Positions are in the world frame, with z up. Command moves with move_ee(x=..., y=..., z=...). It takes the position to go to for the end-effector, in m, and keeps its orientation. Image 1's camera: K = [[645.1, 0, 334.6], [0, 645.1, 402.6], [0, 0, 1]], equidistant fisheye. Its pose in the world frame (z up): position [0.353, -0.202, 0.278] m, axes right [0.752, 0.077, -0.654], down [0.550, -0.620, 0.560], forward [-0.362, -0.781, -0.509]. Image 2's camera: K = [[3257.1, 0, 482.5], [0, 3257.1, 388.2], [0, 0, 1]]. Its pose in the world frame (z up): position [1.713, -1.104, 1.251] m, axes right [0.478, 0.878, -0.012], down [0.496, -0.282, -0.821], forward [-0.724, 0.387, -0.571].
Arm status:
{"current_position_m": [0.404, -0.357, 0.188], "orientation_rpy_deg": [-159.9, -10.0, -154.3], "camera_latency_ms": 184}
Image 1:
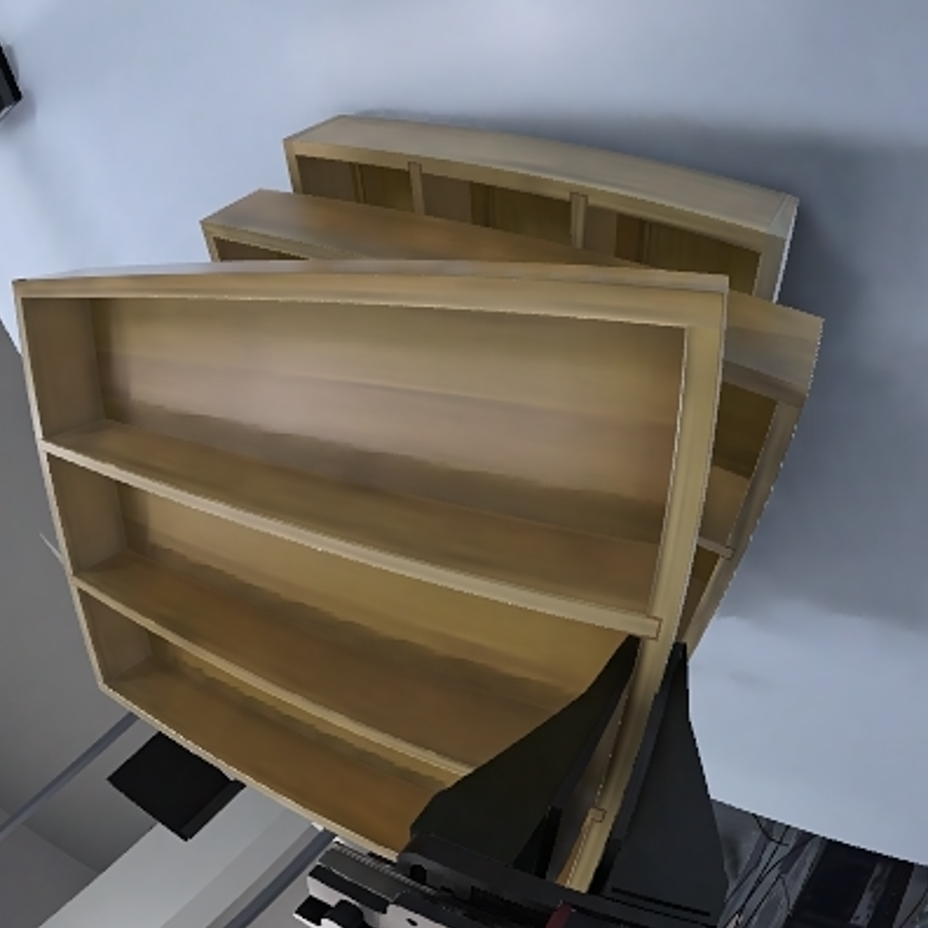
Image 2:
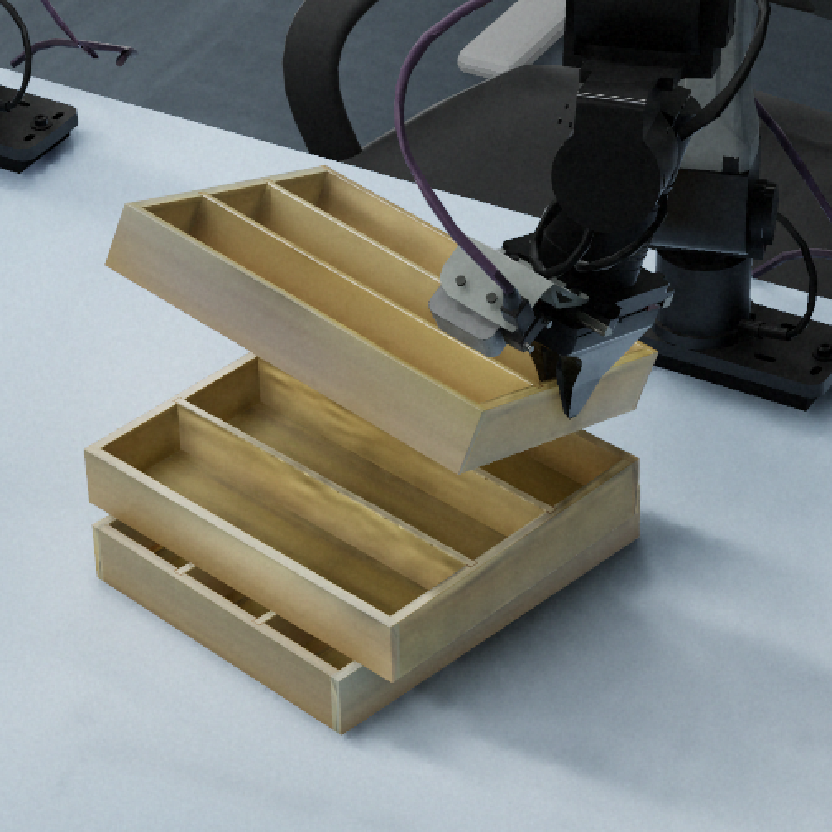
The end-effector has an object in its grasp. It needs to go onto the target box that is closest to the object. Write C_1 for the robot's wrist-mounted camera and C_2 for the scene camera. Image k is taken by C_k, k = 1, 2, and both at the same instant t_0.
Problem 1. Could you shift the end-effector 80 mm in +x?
move_ee(x=0.484, y=-0.357, z=0.188)
